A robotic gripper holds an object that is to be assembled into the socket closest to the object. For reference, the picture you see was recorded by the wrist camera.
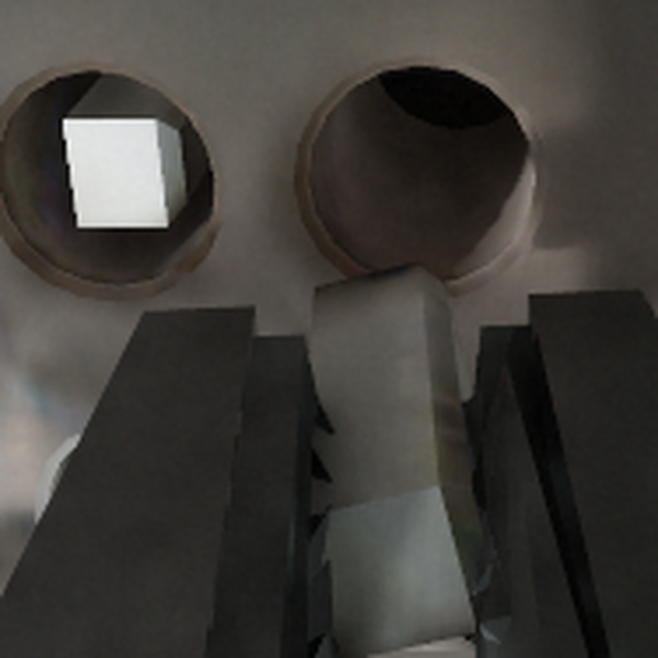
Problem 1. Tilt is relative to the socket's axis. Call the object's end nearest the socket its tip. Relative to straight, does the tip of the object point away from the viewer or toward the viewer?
away
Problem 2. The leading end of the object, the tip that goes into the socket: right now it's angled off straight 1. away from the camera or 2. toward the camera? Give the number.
1
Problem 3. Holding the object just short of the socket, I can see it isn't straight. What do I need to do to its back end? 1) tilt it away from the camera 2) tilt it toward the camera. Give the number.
1
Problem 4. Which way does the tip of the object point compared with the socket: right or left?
Left
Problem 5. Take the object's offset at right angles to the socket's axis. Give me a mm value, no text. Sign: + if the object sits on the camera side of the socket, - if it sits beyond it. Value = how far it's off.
-3
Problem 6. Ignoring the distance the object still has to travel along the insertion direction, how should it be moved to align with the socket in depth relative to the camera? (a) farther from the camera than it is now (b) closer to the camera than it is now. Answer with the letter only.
b
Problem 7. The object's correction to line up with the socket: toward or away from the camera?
Toward
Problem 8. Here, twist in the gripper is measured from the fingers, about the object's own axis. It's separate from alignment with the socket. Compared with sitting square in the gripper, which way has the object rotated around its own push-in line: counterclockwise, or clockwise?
It has rotated counterclockwise, by 11.8 degrees.
